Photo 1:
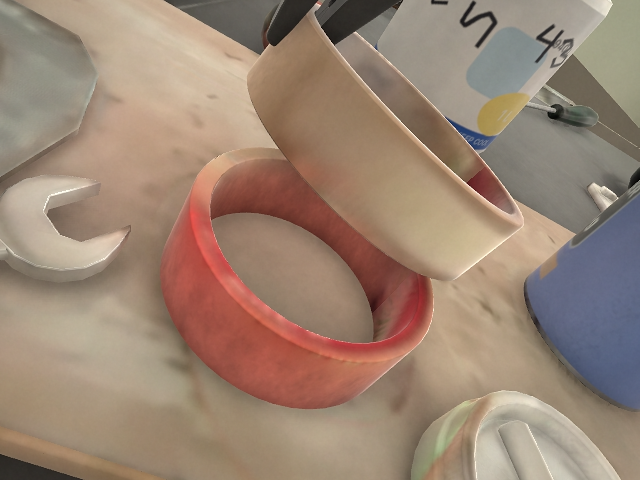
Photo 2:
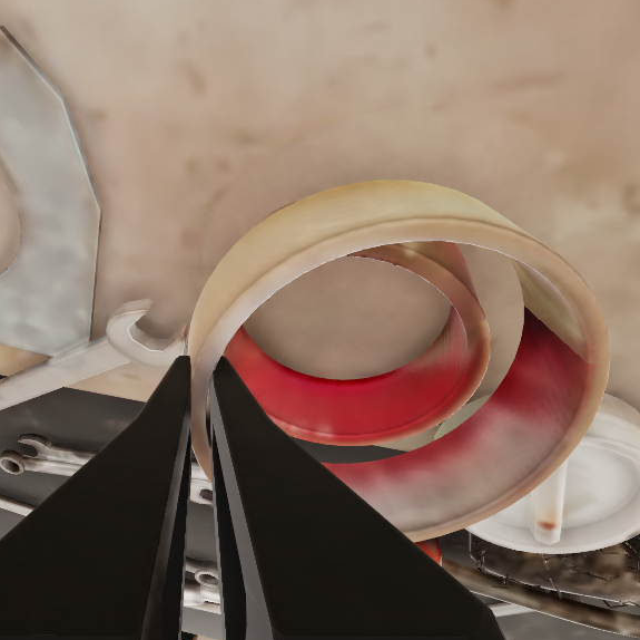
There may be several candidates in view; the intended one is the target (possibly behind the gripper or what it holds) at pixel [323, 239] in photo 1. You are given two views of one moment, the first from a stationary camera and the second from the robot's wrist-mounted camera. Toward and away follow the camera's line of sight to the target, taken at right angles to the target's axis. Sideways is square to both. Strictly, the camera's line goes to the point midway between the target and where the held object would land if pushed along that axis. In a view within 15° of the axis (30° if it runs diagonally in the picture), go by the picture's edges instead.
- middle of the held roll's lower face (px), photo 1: (361,168)
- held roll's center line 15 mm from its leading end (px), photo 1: (397,131)
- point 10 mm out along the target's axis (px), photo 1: (341,215)
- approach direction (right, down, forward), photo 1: [-0.48, 0.64, 0.60]
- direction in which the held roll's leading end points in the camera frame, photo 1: [-0.65, 0.63, 0.41]
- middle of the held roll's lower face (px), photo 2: (361,349)
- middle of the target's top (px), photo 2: (338,357)
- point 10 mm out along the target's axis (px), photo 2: (338,382)
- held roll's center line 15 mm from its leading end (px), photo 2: (379,388)
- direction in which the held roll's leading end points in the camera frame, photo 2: [0.01, -0.48, 0.88]
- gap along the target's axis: 16.2 mm
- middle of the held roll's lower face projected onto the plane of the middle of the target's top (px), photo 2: (359,309)
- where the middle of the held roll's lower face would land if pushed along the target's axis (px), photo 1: (334,205)
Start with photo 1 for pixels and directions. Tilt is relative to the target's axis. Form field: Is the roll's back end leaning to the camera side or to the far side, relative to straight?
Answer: The back end leans 11.8° to the far side.
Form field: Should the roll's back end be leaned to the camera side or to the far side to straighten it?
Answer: The back end should be leaned 11.8° to the camera side.
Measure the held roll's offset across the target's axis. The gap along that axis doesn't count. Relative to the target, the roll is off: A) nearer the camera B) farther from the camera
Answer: B
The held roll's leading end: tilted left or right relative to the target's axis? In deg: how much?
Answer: 8.3° left
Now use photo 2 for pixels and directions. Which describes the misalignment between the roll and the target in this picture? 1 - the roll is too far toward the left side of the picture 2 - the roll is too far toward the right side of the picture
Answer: 2
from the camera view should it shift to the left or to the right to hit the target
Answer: to the left
